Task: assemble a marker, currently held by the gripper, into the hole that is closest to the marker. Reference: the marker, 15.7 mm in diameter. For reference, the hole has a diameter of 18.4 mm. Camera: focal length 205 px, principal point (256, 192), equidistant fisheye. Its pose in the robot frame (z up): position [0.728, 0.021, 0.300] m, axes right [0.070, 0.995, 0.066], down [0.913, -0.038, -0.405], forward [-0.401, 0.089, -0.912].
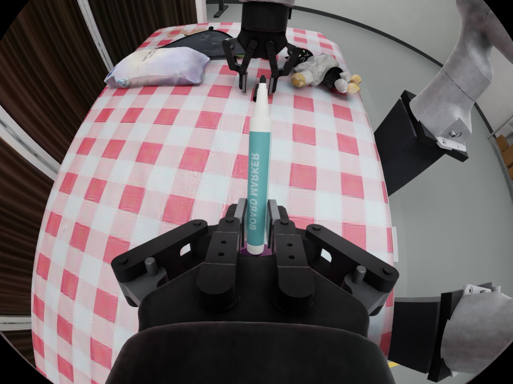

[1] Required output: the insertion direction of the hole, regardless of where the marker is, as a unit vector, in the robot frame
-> [0.86, -0.15, -0.49]
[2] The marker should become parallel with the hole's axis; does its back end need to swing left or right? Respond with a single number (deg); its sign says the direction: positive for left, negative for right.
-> -4.0
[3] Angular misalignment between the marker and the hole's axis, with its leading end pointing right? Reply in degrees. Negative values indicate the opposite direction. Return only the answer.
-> 4.0
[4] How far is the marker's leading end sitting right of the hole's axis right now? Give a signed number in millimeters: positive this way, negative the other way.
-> 3.5
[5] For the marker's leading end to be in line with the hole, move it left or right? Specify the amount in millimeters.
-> Left, 3.5 mm
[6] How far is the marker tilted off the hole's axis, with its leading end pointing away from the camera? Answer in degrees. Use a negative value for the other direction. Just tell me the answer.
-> 14.1
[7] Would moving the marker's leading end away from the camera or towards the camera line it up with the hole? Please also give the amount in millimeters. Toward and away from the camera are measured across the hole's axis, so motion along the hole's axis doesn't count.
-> Unclear from this view: probably between 2.0 mm towards and 8.0 mm away. A closer look or another angle would help.
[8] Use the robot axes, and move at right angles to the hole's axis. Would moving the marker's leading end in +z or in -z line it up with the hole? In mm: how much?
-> Unclear from this view: somewhere between 11.0 mm -z and 0.0 mm. A closer look or another angle would help.
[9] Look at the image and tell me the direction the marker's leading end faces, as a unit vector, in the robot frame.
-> [0.73, -0.05, -0.69]
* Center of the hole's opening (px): (250, 252)
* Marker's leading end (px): (255, 250)
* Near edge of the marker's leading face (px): (254, 255)
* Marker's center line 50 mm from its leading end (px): (257, 195)
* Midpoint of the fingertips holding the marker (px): (257, 213)
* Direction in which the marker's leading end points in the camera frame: [-0.04, 0.94, 0.33]
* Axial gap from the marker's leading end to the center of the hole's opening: 3.4 mm
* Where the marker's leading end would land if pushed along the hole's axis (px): (254, 254)
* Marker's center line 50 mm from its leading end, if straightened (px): (262, 192)
